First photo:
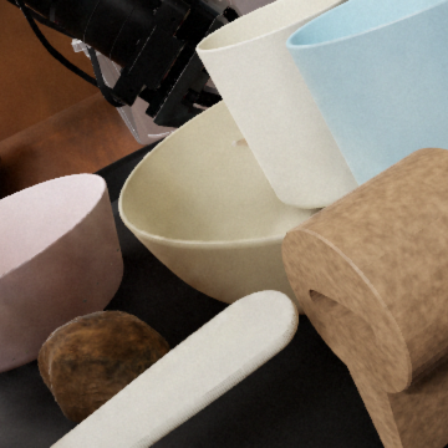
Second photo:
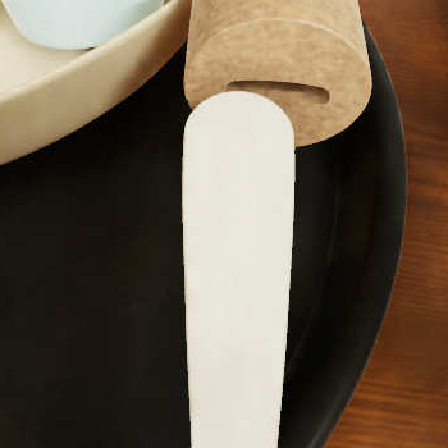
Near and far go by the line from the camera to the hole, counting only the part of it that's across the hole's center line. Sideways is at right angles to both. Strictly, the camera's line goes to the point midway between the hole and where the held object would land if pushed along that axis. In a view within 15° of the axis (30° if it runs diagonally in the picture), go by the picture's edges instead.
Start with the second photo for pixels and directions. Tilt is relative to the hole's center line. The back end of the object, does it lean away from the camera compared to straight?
Yes
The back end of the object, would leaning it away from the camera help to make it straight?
No
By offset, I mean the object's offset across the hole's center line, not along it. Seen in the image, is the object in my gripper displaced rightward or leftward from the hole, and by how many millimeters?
Leftward, 8.2 mm
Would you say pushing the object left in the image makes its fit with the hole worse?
Yes
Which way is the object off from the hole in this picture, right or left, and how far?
Left, 8.2 mm
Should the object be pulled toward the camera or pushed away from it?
pushed
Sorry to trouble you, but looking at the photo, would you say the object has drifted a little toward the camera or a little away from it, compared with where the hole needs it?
toward
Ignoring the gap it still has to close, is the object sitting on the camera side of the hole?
Yes
